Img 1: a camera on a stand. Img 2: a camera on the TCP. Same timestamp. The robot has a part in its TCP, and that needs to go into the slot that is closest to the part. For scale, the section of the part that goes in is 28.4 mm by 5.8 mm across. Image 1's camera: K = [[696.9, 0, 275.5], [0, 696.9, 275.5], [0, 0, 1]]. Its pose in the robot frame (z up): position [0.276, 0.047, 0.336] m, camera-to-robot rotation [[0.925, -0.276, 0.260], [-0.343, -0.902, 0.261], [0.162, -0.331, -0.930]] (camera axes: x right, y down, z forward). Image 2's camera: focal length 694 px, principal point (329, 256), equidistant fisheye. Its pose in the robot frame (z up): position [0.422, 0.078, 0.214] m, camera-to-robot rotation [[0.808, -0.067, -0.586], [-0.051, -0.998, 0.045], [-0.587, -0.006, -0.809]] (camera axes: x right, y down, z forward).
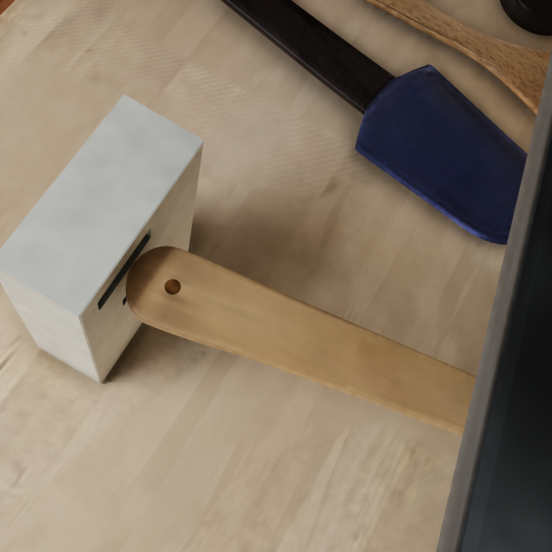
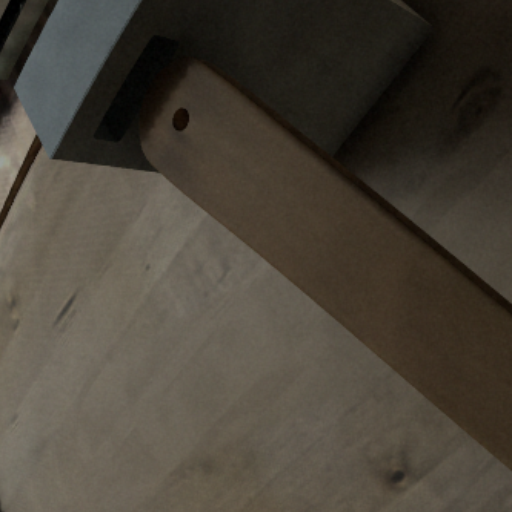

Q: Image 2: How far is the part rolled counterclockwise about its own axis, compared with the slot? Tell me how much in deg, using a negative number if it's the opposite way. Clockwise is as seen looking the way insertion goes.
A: +0.6
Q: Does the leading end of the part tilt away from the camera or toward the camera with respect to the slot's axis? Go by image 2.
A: Away
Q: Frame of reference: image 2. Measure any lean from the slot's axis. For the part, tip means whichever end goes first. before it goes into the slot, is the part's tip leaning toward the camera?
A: no
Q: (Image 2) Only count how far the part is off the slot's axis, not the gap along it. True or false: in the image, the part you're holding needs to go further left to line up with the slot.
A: True
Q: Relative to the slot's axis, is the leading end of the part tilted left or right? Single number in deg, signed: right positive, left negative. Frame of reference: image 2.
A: -9.5
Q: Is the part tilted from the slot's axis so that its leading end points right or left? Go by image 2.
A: Left
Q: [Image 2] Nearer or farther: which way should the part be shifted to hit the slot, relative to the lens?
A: Nearer
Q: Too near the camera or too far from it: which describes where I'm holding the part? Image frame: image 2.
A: Too far from it.
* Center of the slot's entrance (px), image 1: (125, 268)
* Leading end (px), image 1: (129, 272)
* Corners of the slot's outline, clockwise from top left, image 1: (150, 226), (150, 237), (99, 311), (97, 302)
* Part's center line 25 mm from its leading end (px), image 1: (197, 299)
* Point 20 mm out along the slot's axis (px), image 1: (176, 298)
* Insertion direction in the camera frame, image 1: [-0.86, -0.50, 0.03]
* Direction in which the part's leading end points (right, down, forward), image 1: [-0.92, -0.37, -0.07]
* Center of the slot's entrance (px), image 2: (135, 90)
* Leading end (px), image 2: (154, 92)
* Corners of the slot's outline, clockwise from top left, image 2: (153, 33), (181, 42), (119, 142), (91, 138)
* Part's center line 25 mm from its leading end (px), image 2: (212, 140)
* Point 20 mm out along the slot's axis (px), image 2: (170, 140)
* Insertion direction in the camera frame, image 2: [-0.57, -0.71, 0.42]
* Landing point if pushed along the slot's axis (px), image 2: (153, 90)
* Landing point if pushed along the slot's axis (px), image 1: (127, 271)
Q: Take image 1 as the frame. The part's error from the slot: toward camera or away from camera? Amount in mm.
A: Away from camera, 5.4 mm.
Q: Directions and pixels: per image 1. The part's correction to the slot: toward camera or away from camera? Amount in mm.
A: Toward camera, 5.4 mm.
